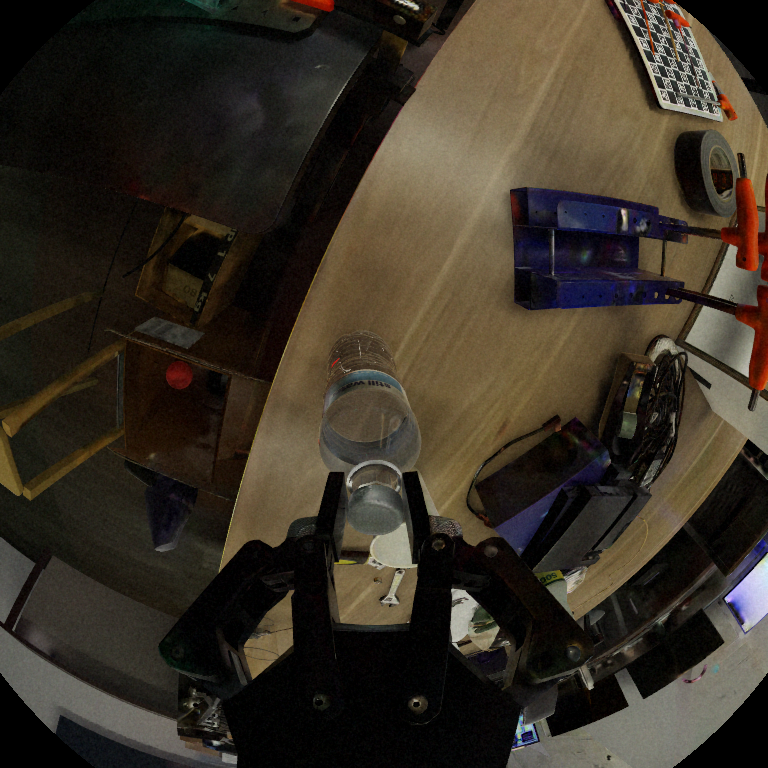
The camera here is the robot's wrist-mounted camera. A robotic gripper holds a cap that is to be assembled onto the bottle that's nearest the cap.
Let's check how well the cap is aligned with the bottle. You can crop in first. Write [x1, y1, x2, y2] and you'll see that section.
[330, 450, 430, 550]
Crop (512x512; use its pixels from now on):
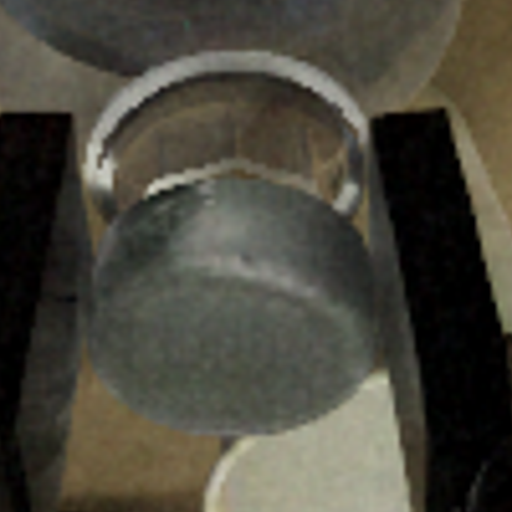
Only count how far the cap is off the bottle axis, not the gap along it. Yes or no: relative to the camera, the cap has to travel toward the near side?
No
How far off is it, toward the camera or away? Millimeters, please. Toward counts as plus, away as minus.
+3.4 mm
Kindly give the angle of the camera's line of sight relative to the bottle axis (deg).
46°
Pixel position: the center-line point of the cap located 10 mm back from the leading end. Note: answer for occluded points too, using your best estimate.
(234, 357)
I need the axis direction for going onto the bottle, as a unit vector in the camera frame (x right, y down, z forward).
[-0.09, -0.44, 0.89]
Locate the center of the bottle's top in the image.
(230, 236)
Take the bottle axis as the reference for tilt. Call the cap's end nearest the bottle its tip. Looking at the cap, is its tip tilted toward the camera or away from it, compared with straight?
toward
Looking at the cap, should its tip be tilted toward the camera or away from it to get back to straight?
away
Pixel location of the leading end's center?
(232, 272)
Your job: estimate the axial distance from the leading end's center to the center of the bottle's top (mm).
8.0 mm
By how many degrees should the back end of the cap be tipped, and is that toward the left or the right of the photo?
4°, toward the right.
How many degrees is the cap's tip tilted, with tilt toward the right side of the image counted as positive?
4°
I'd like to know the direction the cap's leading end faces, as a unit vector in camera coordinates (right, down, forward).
[-0.03, -0.49, 0.87]
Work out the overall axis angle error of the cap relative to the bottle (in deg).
5°
